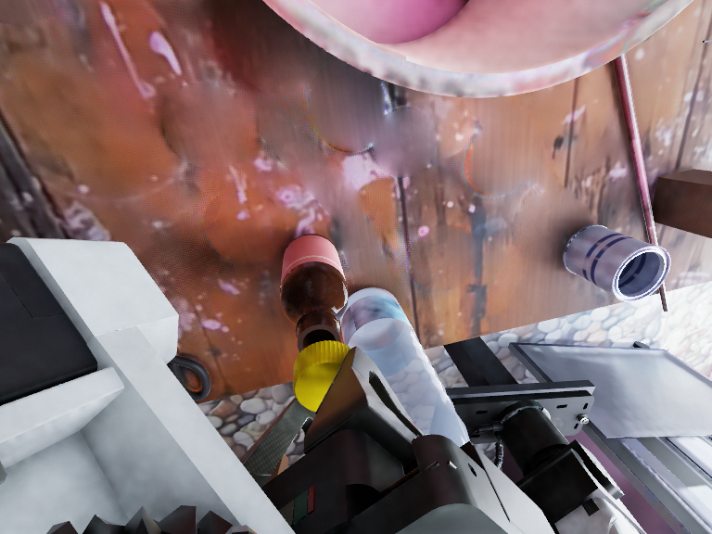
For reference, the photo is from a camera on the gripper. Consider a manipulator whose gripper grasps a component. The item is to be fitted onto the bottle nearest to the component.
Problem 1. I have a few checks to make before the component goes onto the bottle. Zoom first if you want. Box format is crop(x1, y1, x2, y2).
crop(240, 270, 410, 440)
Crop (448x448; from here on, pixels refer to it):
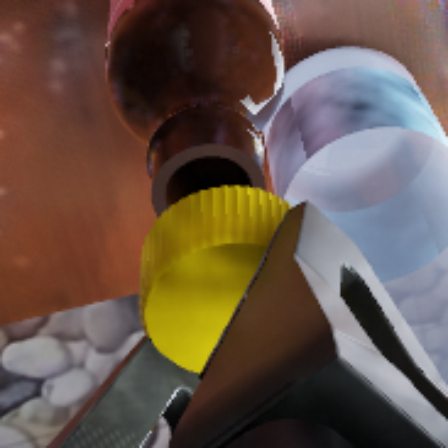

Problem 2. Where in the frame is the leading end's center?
[228, 256]

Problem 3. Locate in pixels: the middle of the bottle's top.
[209, 192]

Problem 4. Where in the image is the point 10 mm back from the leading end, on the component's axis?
[231, 295]

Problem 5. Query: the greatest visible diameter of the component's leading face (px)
173

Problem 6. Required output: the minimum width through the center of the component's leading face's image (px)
135

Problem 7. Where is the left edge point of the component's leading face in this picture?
[141, 266]

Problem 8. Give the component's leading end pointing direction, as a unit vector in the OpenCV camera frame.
[-0.13, -0.40, 0.91]

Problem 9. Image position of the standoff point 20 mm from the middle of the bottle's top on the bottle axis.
[215, 252]

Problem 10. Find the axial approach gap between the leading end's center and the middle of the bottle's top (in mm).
33.5

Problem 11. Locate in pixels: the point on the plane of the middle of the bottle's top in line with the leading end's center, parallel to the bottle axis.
[216, 152]

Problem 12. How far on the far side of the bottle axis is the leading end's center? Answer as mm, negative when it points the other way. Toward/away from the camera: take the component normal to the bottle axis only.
-10.1

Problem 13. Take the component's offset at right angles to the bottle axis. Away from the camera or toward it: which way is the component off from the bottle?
toward

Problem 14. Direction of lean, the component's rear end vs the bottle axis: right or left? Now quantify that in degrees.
2 deg left

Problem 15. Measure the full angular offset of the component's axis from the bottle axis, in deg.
2
